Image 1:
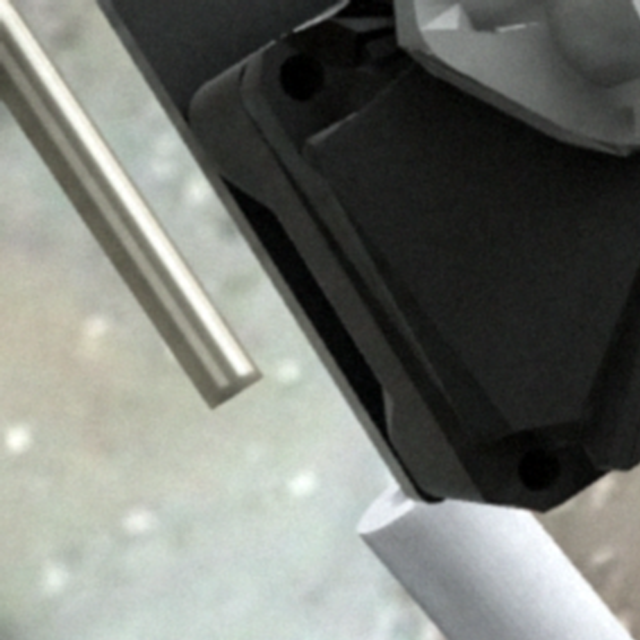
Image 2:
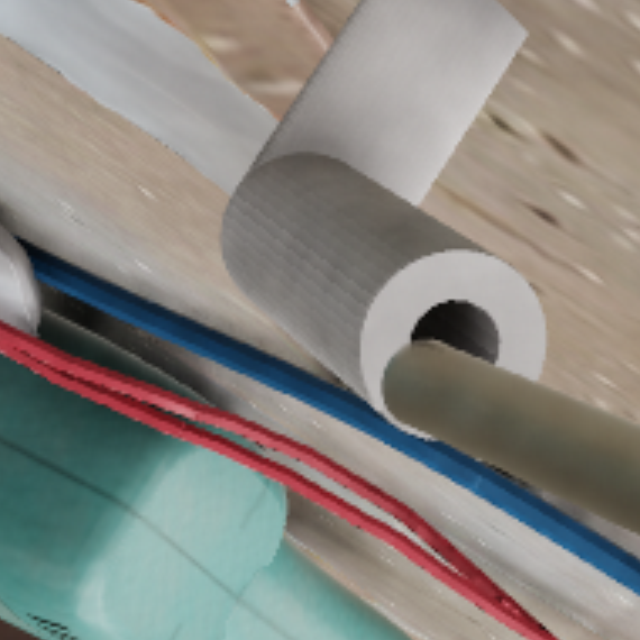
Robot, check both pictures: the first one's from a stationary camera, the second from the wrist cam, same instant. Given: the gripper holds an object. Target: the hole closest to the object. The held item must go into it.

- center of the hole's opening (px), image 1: (413, 485)
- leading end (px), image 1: (237, 393)
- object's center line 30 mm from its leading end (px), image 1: (57, 125)
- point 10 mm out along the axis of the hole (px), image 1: (351, 410)
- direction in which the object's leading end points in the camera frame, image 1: [0.53, 0.82, 0.22]
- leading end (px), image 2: (421, 382)
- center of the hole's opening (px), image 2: (454, 346)
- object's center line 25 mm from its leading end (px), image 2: (615, 469)
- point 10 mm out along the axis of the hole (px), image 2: (497, 377)
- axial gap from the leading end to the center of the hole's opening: 19.2 mm
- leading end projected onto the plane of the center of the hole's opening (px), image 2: (343, 320)
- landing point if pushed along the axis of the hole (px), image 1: (363, 541)

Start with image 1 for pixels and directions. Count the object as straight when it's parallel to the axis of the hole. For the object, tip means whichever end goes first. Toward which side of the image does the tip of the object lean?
Left

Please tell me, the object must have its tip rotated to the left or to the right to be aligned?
To the right.

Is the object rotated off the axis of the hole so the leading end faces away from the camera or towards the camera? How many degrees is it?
towards, 9 deg

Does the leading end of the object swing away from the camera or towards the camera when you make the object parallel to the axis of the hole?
away

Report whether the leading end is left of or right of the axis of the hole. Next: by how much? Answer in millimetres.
left, 7.6 mm

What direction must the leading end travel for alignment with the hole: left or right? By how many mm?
right, 7.6 mm

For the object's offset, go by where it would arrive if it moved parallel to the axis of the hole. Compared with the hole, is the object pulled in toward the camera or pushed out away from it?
Pulled in

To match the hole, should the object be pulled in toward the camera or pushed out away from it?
Pushed out

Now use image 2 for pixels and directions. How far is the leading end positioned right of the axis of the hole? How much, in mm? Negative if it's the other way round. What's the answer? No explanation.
-8.5

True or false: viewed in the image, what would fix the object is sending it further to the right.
True
